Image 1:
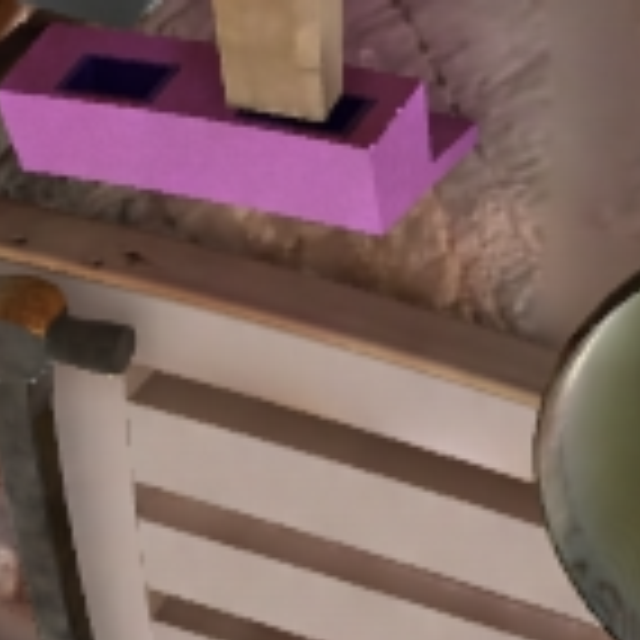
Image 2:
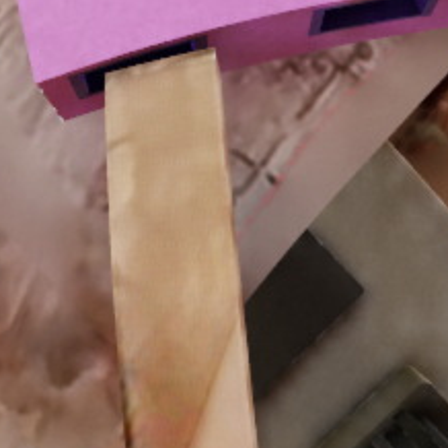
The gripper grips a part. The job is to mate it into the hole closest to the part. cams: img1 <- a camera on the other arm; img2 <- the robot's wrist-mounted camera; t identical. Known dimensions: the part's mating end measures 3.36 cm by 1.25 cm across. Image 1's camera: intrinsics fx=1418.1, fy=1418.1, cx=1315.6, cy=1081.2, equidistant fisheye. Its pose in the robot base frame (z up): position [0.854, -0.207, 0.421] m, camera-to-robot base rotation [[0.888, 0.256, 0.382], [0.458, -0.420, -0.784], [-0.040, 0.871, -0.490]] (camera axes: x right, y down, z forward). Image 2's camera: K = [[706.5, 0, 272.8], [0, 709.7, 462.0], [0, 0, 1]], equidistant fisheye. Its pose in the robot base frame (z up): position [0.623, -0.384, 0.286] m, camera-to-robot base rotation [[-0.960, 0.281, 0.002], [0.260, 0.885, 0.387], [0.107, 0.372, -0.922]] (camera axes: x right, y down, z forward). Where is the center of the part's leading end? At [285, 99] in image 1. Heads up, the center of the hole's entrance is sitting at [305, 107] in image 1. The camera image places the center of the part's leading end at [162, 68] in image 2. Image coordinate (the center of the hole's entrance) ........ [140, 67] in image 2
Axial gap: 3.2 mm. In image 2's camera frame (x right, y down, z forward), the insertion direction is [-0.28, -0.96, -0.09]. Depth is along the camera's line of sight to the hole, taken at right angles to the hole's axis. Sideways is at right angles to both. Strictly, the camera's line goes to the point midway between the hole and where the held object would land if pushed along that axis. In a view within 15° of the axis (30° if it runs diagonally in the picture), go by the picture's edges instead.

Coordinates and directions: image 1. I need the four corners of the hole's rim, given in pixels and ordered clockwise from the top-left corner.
[271, 83], [366, 100], [341, 133], [245, 115]

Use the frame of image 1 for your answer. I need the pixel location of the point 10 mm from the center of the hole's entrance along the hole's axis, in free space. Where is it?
[301, 84]

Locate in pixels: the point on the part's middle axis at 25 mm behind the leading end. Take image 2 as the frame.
[167, 137]

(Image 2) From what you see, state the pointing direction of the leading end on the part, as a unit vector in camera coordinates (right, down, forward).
[-0.11, -0.99, 0.05]

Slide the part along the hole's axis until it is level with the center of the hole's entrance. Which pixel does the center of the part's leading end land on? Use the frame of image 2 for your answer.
[160, 59]

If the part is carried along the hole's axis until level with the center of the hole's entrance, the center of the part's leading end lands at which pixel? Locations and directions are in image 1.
[286, 106]

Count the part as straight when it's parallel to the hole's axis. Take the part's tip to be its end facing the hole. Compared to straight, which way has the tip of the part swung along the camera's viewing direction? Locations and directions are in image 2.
Away from the camera

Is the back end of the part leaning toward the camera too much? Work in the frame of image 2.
Yes

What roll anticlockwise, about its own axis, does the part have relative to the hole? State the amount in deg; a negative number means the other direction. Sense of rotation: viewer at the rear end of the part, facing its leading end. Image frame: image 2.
6

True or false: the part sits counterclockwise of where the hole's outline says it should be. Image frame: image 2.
True.

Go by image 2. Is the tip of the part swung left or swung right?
It's swung right.

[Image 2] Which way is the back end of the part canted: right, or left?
It's canted left.

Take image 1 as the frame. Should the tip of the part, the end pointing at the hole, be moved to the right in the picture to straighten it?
Yes

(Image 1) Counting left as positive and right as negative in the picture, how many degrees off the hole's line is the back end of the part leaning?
-2°
